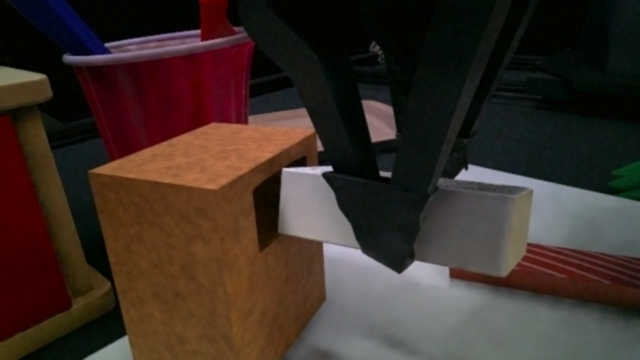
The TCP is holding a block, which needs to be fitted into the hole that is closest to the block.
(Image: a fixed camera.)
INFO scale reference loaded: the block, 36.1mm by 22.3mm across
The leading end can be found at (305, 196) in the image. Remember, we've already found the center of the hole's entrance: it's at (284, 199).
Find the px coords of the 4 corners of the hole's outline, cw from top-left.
(252, 188), (306, 152), (310, 209), (259, 254)
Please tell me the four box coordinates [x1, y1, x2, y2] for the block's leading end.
[275, 165, 331, 233]
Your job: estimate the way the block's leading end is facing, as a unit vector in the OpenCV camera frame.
[-0.87, -0.11, 0.47]
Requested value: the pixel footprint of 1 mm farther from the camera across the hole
1.4
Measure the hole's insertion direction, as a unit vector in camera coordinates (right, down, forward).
[-0.90, -0.11, 0.42]
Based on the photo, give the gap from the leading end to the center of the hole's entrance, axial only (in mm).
4.6 mm
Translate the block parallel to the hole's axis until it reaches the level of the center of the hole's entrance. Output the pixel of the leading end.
(294, 195)
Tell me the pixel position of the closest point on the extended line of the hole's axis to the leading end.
(296, 201)
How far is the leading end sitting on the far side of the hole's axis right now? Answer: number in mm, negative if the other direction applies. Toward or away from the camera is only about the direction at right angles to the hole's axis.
6.9
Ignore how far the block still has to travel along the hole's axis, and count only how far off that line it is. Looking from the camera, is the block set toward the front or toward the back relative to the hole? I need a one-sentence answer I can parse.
It is set toward the back.
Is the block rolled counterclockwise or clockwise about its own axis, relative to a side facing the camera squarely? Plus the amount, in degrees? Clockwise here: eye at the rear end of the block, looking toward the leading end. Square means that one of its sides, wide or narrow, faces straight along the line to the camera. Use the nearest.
Counterclockwise, 9°
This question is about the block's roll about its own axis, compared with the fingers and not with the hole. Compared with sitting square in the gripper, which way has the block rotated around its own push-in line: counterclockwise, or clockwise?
It has rotated clockwise, by 17 degrees.
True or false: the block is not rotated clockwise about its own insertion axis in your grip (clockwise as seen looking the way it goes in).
False
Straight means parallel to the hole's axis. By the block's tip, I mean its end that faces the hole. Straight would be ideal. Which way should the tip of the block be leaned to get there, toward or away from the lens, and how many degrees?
Toward the lens, 4°
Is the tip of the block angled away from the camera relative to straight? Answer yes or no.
yes
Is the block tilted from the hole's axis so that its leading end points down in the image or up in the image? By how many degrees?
Up, 1°
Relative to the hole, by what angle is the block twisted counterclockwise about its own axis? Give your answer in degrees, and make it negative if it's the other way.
-17
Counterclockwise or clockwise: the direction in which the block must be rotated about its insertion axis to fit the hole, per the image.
counterclockwise
